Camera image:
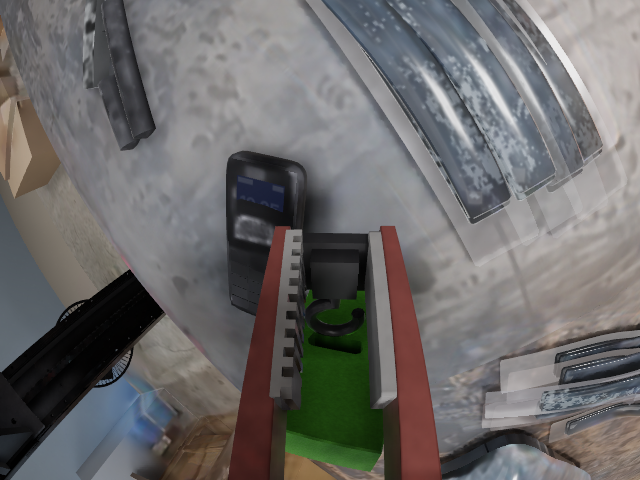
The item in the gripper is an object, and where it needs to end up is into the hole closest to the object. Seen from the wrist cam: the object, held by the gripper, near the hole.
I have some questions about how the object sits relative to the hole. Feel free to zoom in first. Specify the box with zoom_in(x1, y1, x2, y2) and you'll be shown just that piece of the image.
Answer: zoom_in(210, 200, 390, 380)
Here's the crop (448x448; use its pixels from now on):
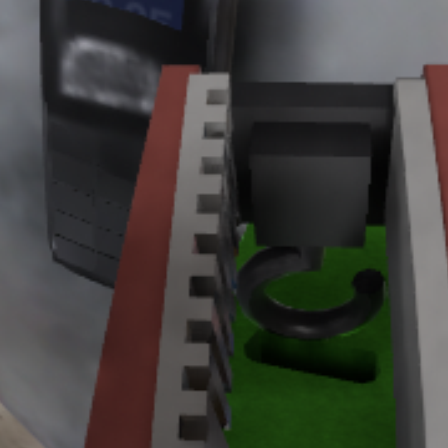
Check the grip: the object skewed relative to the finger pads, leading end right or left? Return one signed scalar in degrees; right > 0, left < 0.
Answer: 0
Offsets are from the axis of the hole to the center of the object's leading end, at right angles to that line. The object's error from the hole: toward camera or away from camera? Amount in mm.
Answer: Toward camera, 0.9 mm.
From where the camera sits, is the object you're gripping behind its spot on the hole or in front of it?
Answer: In front
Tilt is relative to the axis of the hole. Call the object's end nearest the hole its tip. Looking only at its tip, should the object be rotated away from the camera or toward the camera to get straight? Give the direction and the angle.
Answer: Toward the camera, 2°
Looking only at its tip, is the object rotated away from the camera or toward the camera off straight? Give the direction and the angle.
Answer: Away from the camera, 2°
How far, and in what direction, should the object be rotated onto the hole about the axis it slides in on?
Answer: 13 degrees clockwise
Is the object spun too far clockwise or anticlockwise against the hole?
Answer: anticlockwise
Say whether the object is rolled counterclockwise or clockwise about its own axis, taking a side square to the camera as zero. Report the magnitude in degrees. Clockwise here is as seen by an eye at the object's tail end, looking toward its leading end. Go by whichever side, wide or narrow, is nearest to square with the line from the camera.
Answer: 1° clockwise
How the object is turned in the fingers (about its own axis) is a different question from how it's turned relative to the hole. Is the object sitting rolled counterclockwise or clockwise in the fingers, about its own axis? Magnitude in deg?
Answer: 2° clockwise
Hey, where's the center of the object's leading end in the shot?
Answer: (309, 334)
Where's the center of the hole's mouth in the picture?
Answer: (312, 356)
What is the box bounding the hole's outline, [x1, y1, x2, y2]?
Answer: [244, 331, 380, 383]
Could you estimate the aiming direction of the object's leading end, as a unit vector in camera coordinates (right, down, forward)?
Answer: [0.03, 0.77, 0.64]
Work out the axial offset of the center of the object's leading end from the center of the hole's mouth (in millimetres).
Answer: 7.4
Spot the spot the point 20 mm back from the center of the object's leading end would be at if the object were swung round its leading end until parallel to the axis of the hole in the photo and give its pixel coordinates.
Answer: (307, 241)
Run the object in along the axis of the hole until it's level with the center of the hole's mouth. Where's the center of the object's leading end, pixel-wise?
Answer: (310, 361)
